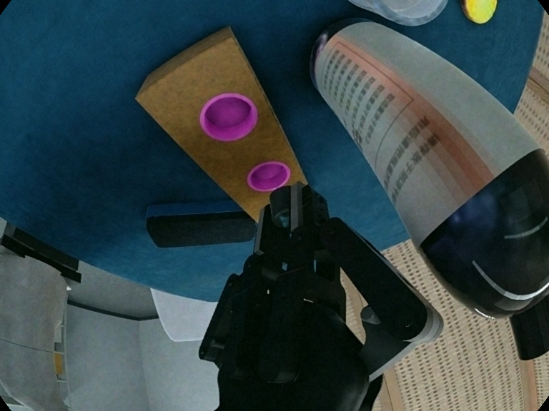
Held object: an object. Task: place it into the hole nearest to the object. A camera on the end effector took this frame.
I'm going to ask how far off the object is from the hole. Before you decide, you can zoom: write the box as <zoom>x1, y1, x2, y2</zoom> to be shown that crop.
<zoom>240, 130, 340, 230</zoom>
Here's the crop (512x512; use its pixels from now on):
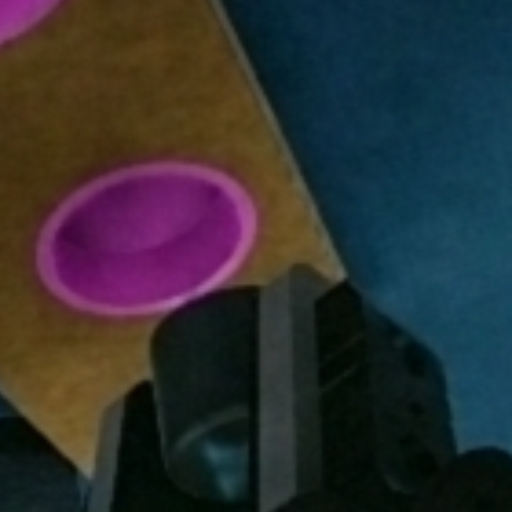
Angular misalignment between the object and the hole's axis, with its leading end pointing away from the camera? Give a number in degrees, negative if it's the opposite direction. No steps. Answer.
1.0
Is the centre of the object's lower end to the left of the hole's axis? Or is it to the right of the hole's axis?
right
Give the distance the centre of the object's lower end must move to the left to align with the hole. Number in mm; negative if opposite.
7.6
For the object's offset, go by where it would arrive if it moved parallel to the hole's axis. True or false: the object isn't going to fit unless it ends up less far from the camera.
False
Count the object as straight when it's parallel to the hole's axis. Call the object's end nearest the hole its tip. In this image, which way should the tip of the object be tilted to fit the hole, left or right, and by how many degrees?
Left, 4.8 degrees
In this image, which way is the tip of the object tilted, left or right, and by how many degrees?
Right, 4.8 degrees
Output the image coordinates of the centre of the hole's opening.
(147, 243)
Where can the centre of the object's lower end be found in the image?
(234, 340)
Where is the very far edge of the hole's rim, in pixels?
(165, 300)
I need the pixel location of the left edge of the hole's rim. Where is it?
(54, 271)
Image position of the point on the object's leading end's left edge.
(149, 358)
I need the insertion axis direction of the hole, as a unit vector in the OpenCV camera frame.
[-0.21, -0.81, 0.55]
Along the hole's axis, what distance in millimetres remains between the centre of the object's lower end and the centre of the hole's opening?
21.7 mm
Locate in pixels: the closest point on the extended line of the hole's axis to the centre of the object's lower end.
(180, 365)
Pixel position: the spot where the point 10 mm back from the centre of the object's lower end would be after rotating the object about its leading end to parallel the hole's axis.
(253, 403)
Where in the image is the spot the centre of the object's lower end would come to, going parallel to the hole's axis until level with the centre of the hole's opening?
(196, 219)
